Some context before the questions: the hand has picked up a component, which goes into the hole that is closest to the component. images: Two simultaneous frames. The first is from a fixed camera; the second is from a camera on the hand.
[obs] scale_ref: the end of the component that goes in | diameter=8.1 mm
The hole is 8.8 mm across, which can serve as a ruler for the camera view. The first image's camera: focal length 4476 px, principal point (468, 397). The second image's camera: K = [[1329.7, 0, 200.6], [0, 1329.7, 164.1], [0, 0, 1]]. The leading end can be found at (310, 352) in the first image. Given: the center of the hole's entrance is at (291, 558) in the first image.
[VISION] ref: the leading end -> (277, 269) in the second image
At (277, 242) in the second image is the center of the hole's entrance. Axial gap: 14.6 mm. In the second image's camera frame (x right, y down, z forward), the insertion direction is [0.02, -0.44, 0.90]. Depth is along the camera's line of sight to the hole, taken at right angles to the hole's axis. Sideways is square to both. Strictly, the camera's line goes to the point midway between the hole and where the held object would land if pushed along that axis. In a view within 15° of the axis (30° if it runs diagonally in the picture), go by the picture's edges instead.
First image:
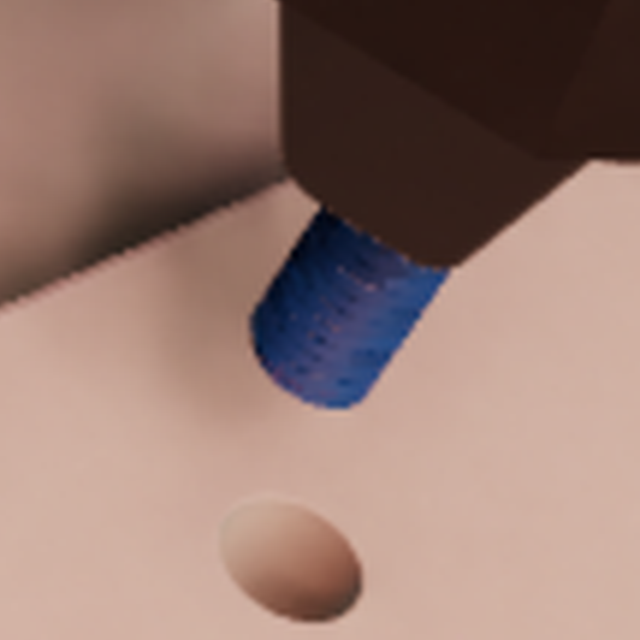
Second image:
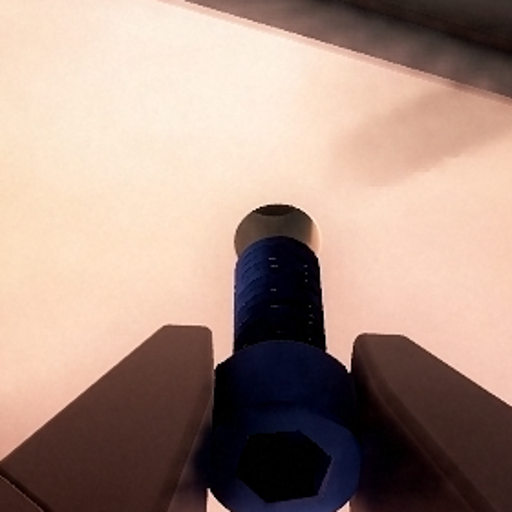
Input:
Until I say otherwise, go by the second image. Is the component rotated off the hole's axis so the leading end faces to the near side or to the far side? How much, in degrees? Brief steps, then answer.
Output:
If it were straight, the component would be seen about 31° from end-on
It's seen about 32° from end-on
Its rear end leans 32 - 31 = 1° to the far side, so its leading end points to the near side
Answer: 1° to the near side
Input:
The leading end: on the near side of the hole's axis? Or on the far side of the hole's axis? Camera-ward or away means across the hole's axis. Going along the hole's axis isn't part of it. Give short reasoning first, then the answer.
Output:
The second image: leading end at (277, 269), hole at (277, 242)
The first image: leading end at (310, 352), hole at (291, 558)
Let g be the gap along the axis, d the offset away from the second image's camera, and s the offset to the right in the second image
s ≈ -0.2 mm
In the second image it looks 2.5 mm out along the axis: 0.5 g + 0.87 d = 2.5
In the first image it looks 10.4 mm out along the axis: 0.72 g + 0.7 s = 10.4
Solving: g = 14.6 mm, d = -5.5 mm
Answer: near side
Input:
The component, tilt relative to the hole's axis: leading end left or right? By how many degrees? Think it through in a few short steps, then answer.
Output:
Leading end at (277, 269)
20 mm back along its center line: (281, 399)
If it were straight, that would be at (284, 395)
The difference has a component of 3.5 px left
At about 12.25 px/mm, that's 3.5 / 12.25 = 0.3 mm
Its rear end leans asin(0.3 / 20) = 1° that way, so its leading end points right
Answer: 1° right
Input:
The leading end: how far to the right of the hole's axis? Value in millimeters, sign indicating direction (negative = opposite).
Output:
-0.2
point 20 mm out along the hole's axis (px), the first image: (431, 342)
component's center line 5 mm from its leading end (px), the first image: (347, 297)
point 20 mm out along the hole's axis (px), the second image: (283, 348)
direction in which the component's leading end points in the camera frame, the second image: [0.03, -0.46, 0.89]
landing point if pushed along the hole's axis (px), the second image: (273, 197)
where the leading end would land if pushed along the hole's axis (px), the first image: (213, 510)
